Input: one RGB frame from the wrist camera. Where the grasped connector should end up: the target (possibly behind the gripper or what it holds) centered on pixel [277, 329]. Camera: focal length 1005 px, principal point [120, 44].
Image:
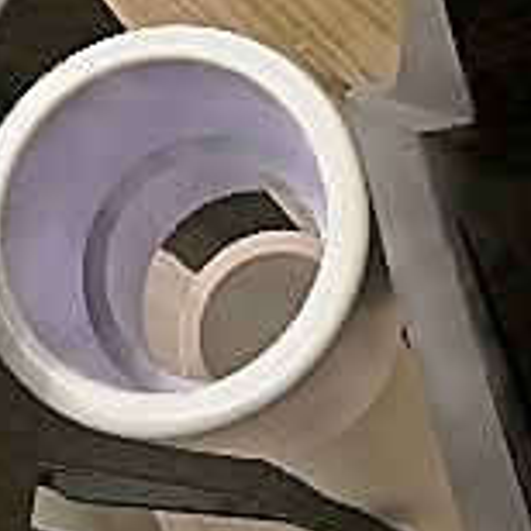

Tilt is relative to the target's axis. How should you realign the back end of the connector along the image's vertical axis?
Tilt it up
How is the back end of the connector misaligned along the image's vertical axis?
Tilted down
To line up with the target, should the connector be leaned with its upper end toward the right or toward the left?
Its upper end should be leaned toward the left.
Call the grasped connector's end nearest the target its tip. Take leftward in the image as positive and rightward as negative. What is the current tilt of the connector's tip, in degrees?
4°
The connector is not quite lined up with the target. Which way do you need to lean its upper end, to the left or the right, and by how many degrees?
To the left, 4°
